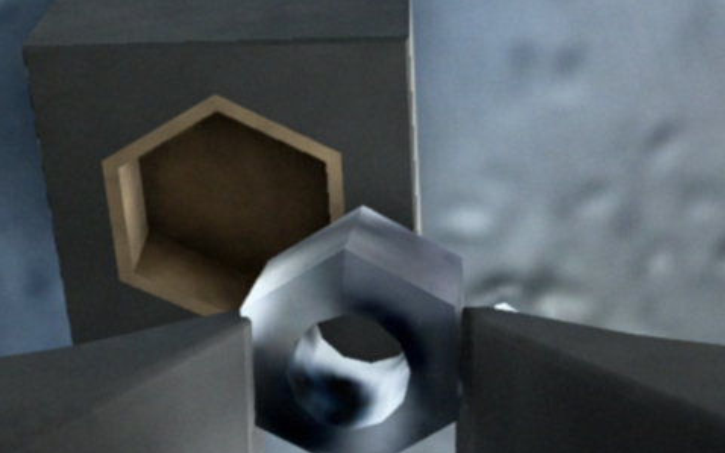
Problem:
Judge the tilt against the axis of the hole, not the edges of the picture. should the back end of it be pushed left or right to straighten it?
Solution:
right
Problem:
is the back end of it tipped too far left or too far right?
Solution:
left
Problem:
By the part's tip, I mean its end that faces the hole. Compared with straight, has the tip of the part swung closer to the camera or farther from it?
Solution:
farther
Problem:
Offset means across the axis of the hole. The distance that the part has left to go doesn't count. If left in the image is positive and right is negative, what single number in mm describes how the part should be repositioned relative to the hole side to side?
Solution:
+11.8 mm
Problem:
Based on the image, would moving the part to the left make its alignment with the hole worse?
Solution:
No
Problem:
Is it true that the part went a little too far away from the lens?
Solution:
Yes
